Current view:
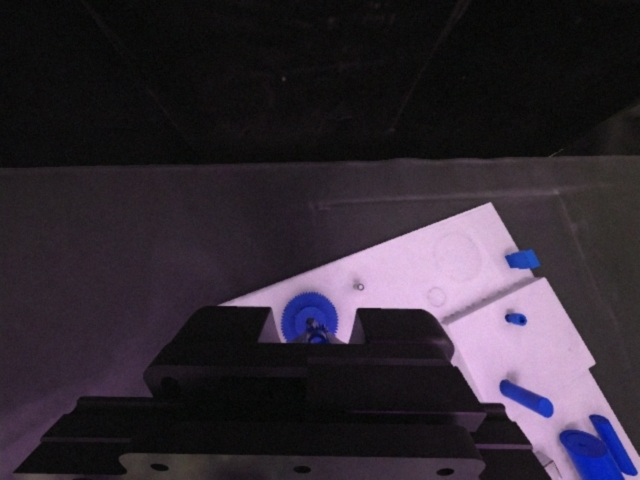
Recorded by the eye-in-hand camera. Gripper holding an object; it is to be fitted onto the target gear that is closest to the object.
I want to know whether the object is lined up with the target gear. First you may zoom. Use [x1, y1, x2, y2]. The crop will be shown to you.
[270, 270, 370, 370]
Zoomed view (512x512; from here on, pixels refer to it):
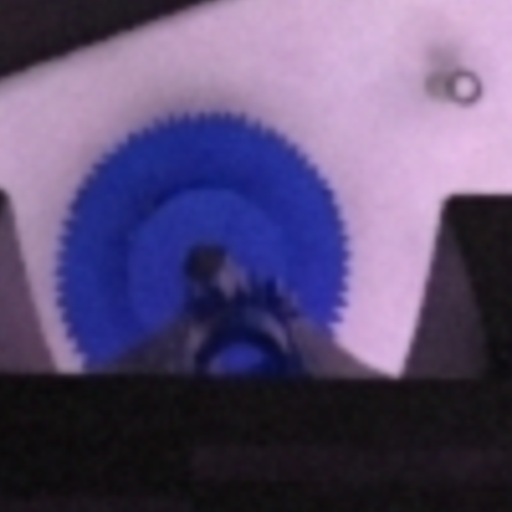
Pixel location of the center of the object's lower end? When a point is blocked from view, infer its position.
(240, 335)
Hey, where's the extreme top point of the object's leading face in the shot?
(240, 264)
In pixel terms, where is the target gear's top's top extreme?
(208, 184)
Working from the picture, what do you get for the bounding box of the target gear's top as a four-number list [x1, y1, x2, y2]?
[123, 184, 291, 364]
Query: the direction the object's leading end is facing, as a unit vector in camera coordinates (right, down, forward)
[-0.02, 0.14, 0.99]
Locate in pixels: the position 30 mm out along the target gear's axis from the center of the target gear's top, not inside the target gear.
(218, 303)
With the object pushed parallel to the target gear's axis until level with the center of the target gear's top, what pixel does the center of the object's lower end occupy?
(224, 293)
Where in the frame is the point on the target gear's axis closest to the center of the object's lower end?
(220, 310)
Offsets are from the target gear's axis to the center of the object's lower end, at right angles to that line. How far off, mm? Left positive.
-3.3 mm
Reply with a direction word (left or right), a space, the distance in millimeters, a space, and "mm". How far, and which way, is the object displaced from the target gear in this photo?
right 3.3 mm
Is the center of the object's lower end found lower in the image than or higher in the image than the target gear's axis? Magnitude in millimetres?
3.8 mm lower
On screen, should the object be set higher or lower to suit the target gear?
higher
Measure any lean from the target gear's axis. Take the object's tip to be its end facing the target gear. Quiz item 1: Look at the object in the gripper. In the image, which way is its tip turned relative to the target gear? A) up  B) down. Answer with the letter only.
A
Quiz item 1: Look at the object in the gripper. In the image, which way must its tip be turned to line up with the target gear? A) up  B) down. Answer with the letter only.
B
